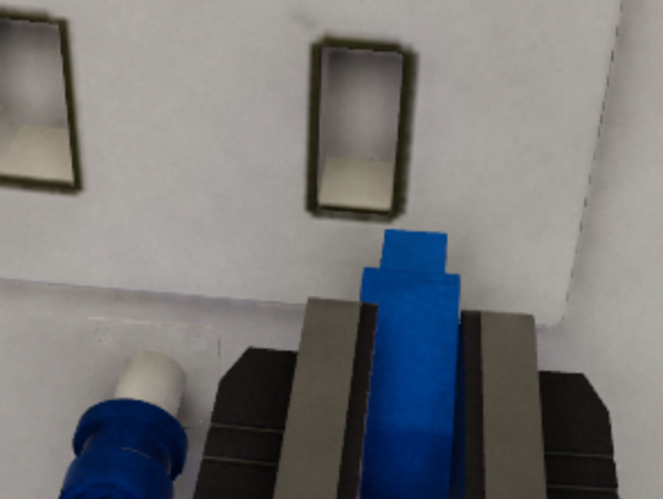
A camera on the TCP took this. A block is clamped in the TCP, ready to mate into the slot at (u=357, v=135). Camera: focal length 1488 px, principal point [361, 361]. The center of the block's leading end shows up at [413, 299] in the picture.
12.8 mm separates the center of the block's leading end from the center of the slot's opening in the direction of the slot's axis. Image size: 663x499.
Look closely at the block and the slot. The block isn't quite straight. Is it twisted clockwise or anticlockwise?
anticlockwise
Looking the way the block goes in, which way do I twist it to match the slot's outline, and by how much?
Clockwise, 3°
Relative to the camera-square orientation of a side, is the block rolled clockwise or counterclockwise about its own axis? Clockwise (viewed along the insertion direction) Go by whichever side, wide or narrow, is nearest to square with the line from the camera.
counterclockwise
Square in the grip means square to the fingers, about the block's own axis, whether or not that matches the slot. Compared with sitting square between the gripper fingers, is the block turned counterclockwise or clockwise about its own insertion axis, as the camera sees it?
Counterclockwise
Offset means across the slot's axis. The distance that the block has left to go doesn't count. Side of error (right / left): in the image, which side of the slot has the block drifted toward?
Right
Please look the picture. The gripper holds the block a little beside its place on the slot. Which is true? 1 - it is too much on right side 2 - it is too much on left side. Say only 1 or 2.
1
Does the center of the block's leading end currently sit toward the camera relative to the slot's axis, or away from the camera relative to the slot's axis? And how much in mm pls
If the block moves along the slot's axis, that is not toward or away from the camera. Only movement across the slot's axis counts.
away, 11.4 mm
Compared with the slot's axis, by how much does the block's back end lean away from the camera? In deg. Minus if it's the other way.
0
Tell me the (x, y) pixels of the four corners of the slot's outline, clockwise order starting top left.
[320, 47], [403, 53], [391, 216], [315, 209]
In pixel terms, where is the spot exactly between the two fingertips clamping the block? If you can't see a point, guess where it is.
[409, 424]
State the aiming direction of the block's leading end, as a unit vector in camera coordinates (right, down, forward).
[0.07, -0.64, 0.76]
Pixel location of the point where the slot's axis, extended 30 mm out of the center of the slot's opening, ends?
[333, 307]
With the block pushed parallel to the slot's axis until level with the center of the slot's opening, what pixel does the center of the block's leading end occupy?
[418, 229]
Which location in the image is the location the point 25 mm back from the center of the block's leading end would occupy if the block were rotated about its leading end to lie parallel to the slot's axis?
[401, 464]
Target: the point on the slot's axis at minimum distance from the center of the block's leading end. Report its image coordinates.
[348, 202]
